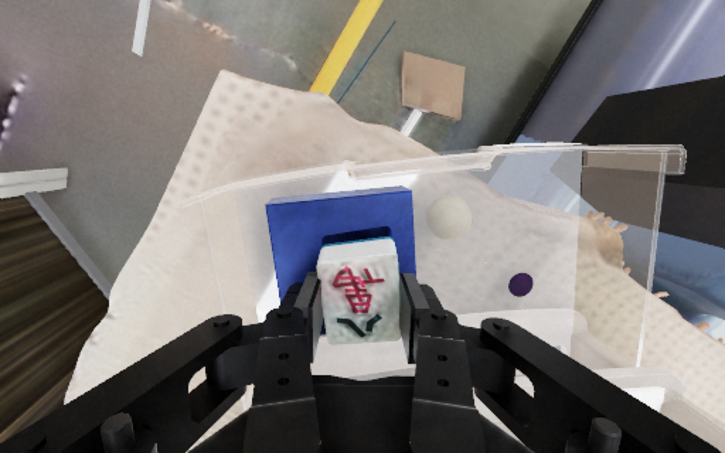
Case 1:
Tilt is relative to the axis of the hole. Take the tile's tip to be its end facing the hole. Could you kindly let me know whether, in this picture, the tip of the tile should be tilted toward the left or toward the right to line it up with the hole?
The tip should be tilted toward the left.
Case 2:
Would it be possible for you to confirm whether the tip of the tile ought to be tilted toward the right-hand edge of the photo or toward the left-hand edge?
It ought to be tilted toward the left-hand edge.
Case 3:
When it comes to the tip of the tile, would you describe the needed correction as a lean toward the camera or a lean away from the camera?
Away
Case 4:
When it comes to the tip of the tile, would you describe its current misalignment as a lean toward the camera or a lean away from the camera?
Toward
